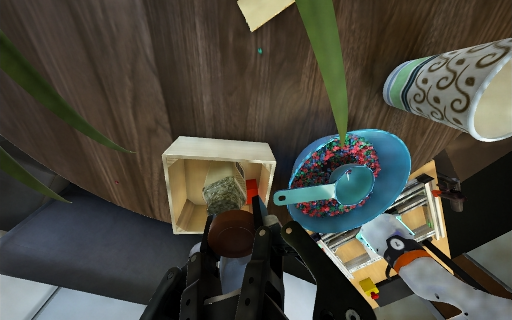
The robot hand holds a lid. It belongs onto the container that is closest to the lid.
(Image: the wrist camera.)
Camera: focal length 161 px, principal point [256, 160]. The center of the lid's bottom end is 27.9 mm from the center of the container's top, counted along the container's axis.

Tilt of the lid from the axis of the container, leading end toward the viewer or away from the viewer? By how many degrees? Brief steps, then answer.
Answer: Leading end at [236, 229]
10 mm back along its center line: [235, 239]
If it were straight, that would be at [235, 239]
The difference has a component of 0.4 px toward the viewer
At about 0.82 px/mm, that's 0.4 / 0.82 = 0.5 mm
Its back end leans asin(0.5 / 10) = 3° that way, so its leading end points away from the viewer
Answer: 3° away
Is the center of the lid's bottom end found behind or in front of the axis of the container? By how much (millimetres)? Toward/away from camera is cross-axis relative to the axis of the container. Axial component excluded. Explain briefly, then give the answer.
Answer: Leading end at [236, 229], container at [223, 213]
Gap along the axis ≈ 27.9 mm
Pushed straight on, it lands at [236, 206]
Its miss has a component of 6.6 px toward the viewer
Scale that way ≈ 0.73 px/mm
Offset = 6.6 / 0.73 = 9.0 mm
Answer: 9.0 mm in front
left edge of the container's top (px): [205, 212]
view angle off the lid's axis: 48°
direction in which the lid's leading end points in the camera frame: [-0.07, -0.41, 0.91]
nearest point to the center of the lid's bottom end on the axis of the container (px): [221, 236]
